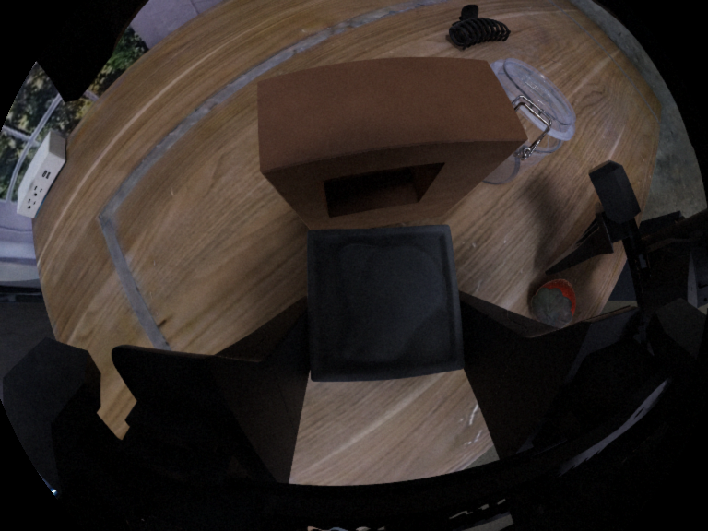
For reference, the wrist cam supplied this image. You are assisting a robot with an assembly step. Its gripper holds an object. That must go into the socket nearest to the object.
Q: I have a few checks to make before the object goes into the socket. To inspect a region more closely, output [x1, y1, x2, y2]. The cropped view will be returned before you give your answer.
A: [240, 110, 540, 410]
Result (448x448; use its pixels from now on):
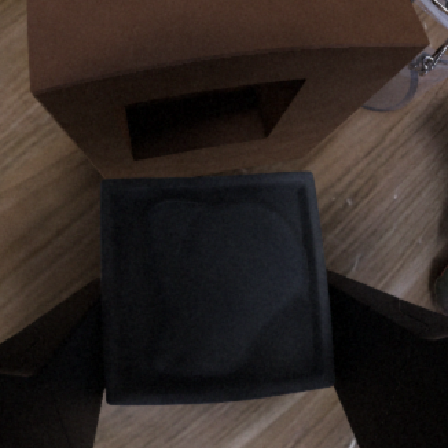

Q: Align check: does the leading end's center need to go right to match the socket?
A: yes

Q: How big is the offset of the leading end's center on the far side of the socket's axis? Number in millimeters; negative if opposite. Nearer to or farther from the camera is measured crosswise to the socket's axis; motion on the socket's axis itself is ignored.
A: -5.0

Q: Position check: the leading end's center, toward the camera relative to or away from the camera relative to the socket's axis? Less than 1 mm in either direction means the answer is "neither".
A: toward

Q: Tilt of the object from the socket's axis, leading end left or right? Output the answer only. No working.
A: right

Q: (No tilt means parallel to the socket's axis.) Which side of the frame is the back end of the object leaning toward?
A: Left

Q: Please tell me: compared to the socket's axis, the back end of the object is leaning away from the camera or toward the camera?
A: toward

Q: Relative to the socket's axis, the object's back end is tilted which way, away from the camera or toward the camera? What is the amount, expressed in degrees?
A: toward, 10 degrees

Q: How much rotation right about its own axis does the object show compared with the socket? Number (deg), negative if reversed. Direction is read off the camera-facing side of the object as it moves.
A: 1

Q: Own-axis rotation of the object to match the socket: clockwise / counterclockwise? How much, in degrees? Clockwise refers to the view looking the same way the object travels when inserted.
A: counterclockwise, 1 degree
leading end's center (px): (202, 205)
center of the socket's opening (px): (206, 125)
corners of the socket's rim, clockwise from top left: (111, 108), (307, 78), (267, 138), (134, 161)
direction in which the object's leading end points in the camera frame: [-0.05, -0.97, 0.25]
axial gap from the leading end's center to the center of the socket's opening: 27.3 mm
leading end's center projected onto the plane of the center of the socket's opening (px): (186, 124)
